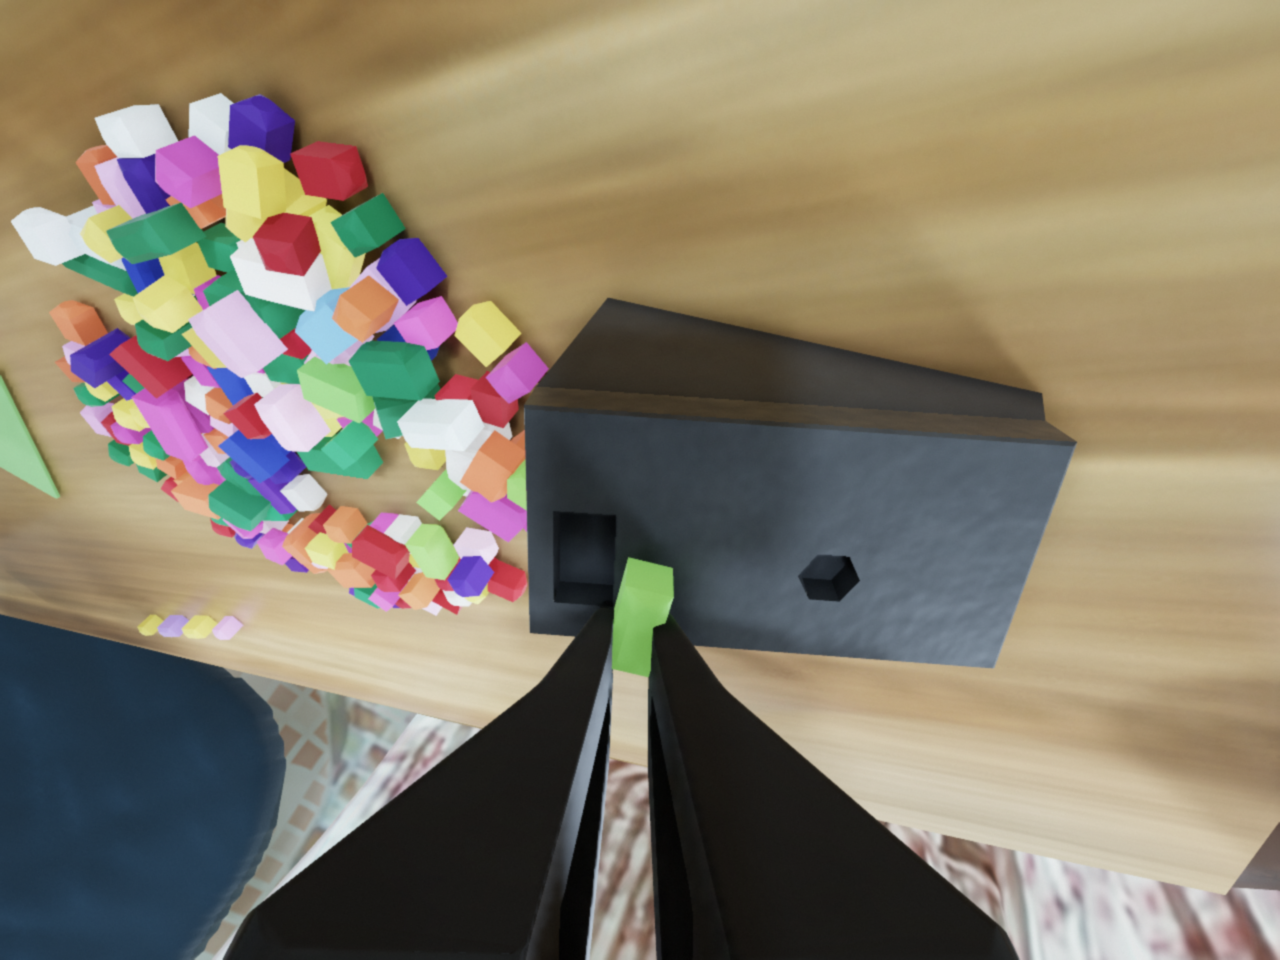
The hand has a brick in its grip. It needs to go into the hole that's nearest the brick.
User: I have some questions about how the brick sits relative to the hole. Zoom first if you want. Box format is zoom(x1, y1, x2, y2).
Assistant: zoom(500, 420, 770, 690)
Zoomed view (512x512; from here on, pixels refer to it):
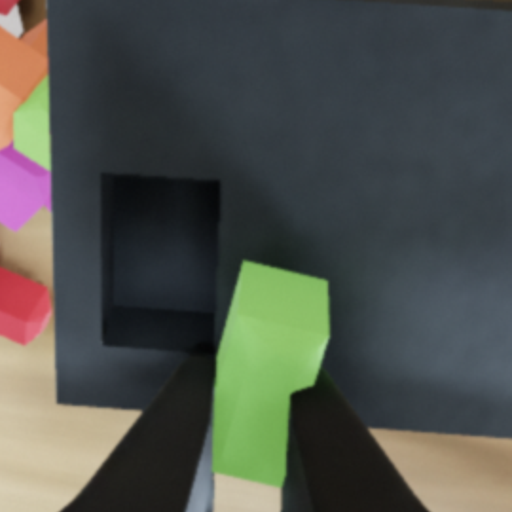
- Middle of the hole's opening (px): (159, 266)
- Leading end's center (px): (264, 344)
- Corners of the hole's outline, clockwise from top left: (100, 172), (220, 181), (213, 354), (101, 345)
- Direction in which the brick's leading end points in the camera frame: [0.04, -0.36, 0.93]
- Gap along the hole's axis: 3 mm
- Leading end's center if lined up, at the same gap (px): (155, 282)
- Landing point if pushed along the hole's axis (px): (265, 326)
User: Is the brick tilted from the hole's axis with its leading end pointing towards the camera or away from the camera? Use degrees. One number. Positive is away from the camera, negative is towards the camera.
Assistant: 4.2
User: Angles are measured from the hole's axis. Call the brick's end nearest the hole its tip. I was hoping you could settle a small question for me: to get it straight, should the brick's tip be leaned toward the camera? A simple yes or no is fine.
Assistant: Yes
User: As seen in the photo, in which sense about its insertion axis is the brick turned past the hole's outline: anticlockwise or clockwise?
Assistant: clockwise
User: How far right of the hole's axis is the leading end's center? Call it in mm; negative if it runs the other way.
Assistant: 11
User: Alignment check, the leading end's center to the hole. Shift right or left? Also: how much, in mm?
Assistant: Left, 11 mm
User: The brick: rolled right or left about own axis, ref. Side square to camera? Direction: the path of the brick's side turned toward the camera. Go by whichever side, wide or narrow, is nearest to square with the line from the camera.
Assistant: Right
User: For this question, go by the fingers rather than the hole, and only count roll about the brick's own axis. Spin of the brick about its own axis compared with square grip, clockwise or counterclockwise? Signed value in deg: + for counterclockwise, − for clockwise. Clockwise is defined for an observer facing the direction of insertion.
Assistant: -12.3
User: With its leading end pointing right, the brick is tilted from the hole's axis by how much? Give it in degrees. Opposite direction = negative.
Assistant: -0.3
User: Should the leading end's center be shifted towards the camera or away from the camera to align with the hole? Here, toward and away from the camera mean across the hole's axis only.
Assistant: Towards
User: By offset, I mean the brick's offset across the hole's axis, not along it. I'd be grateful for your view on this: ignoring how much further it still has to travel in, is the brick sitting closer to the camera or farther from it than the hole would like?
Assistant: farther
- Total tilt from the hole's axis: 4.2 degrees
